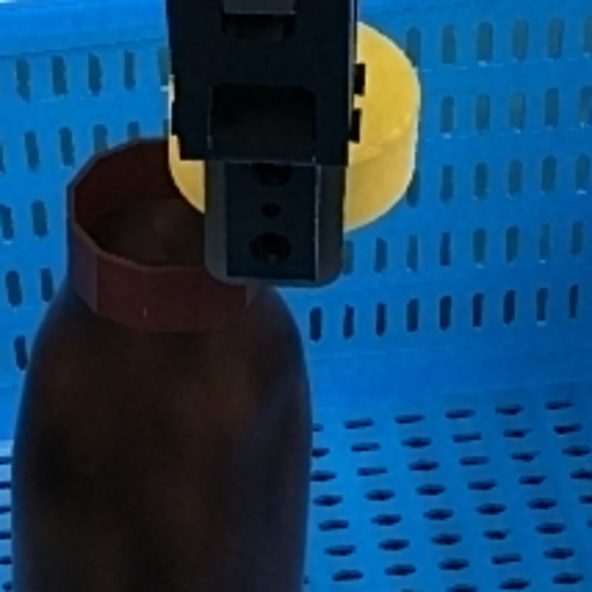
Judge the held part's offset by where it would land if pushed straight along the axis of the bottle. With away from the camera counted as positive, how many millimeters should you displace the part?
-4 mm
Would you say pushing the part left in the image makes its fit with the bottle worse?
No
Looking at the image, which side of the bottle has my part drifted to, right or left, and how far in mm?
Right, 20 mm
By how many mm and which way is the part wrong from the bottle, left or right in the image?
20 mm right
